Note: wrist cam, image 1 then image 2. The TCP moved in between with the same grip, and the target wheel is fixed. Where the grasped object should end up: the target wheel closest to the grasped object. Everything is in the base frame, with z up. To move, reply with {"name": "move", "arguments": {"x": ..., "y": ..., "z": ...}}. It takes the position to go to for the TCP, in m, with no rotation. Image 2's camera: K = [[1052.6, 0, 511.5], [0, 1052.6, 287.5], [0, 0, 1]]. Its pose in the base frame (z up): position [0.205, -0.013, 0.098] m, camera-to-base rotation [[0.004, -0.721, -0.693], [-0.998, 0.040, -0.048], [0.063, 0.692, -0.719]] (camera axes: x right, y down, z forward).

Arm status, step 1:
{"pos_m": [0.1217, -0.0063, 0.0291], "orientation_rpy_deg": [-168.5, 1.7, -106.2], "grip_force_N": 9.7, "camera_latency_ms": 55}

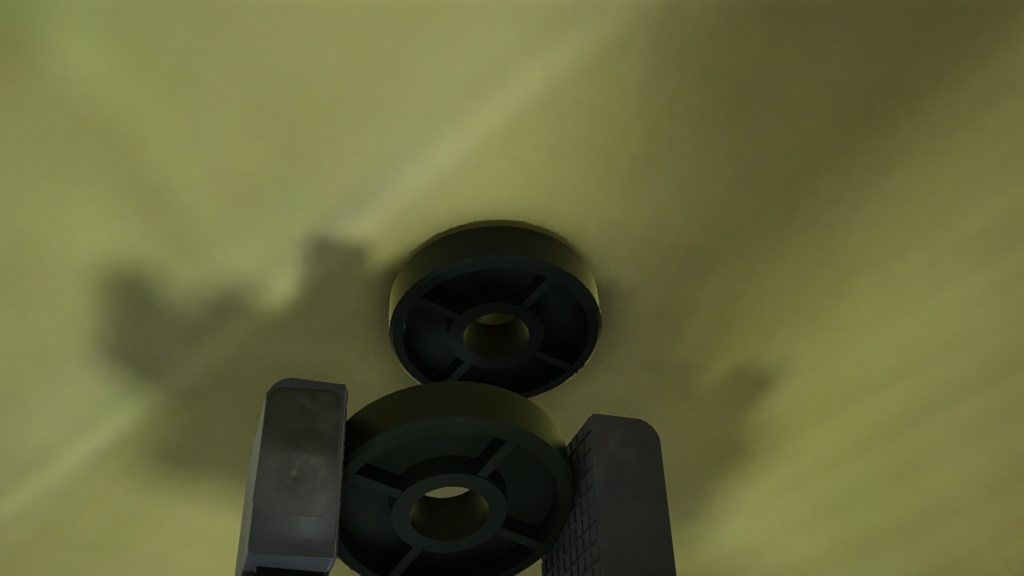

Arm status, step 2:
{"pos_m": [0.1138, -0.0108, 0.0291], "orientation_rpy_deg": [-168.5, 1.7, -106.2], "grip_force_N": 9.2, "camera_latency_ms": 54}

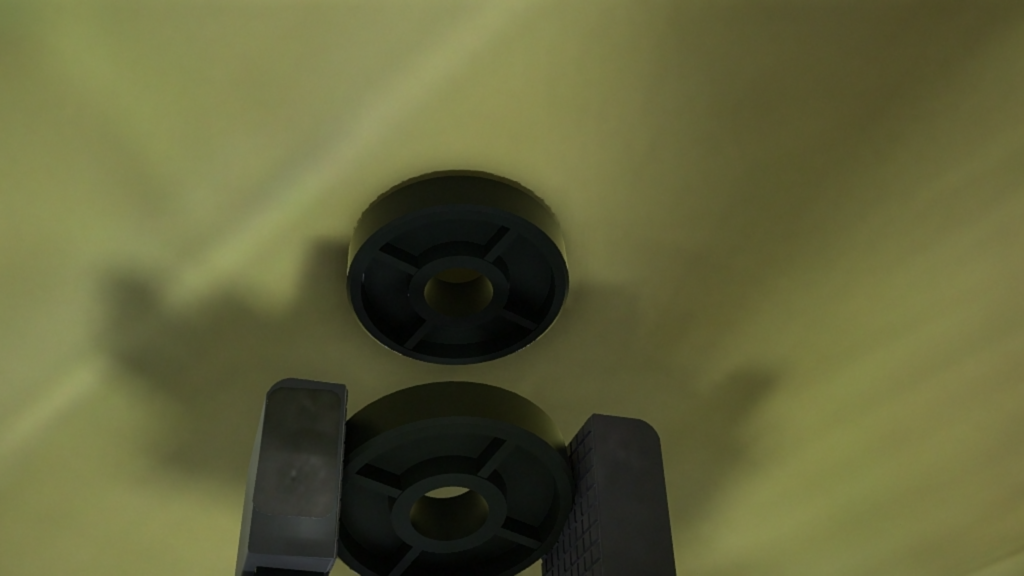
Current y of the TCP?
-0.0108

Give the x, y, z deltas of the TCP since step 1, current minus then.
[-0.0079, -0.0045, 0.0000]
